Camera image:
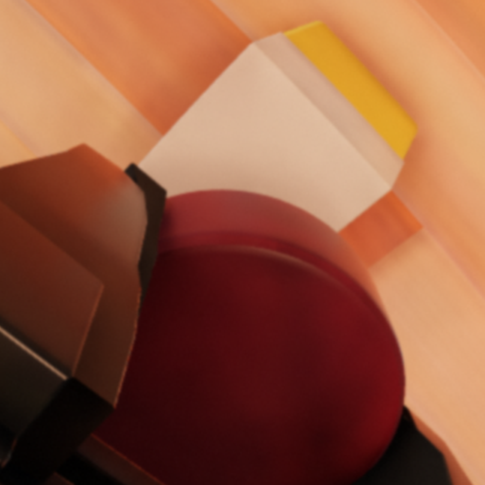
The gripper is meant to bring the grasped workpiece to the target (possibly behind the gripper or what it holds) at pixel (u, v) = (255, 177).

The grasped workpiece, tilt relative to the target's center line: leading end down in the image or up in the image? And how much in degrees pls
1° up
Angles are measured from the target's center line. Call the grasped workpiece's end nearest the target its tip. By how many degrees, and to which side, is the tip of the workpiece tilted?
17° to the left
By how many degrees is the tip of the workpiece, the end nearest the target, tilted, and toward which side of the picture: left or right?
17° to the left
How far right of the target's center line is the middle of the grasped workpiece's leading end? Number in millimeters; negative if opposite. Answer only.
+3.7
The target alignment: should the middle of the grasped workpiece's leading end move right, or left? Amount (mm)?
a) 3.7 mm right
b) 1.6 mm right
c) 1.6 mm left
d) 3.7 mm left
d
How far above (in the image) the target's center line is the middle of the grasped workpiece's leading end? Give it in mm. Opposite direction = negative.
-13.7
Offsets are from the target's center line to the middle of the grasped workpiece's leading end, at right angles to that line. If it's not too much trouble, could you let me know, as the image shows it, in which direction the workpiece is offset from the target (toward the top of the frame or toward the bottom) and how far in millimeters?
Toward the bottom of the frame, 13.7 mm
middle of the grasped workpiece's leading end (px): [225, 332]
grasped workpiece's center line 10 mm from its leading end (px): [220, 376]
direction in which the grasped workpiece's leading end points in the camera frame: [0.05, -0.58, 0.81]
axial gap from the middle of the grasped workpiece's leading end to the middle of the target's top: 22.6 mm
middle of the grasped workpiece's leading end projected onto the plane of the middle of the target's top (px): [277, 263]
